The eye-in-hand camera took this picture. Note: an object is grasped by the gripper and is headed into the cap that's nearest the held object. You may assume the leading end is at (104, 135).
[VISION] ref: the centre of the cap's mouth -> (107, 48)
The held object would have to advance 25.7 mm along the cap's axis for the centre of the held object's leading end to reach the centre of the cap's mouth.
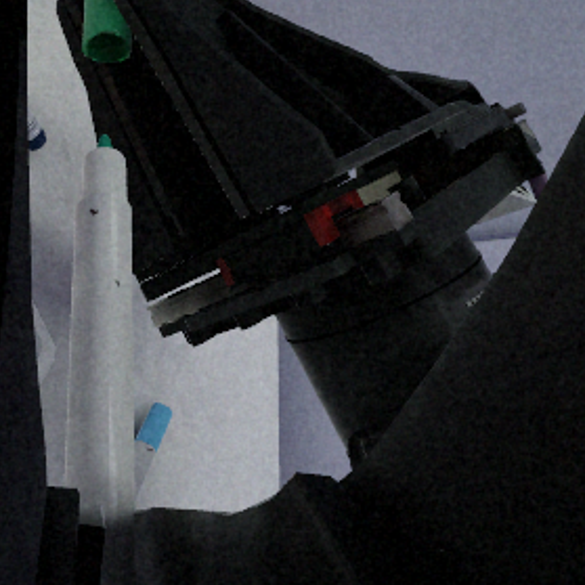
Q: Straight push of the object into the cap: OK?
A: Yes. It's lined up and straight, so push it straight in.
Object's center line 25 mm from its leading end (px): (103, 234)
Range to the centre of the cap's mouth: 15.4 cm
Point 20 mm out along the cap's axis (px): (105, 114)
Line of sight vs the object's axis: 54 degrees
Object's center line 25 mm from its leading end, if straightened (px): (102, 235)
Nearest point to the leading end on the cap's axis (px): (105, 134)
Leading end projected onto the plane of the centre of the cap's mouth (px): (107, 48)
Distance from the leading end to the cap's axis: 0.0002 m
